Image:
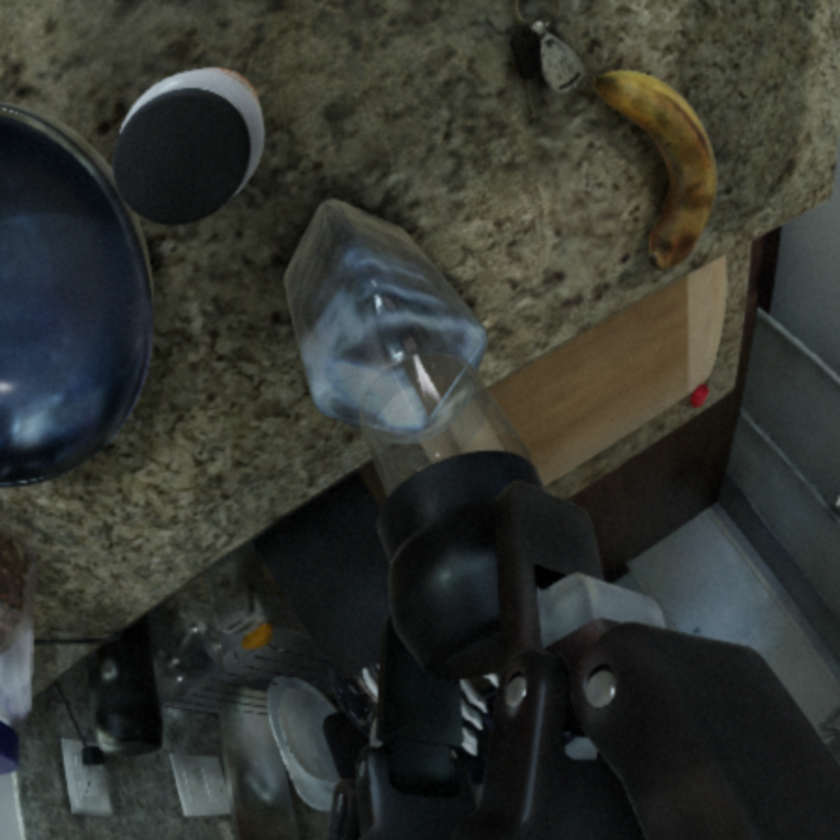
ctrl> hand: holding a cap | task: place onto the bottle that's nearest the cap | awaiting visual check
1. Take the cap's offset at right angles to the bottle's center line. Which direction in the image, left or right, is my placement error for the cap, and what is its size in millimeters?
Left, 3.8 mm
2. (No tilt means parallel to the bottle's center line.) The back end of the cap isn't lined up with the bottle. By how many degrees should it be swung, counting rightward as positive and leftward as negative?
+5°
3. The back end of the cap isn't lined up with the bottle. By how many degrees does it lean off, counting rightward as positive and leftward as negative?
-5°
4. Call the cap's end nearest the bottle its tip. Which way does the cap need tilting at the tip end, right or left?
Left
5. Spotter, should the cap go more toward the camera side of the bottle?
No
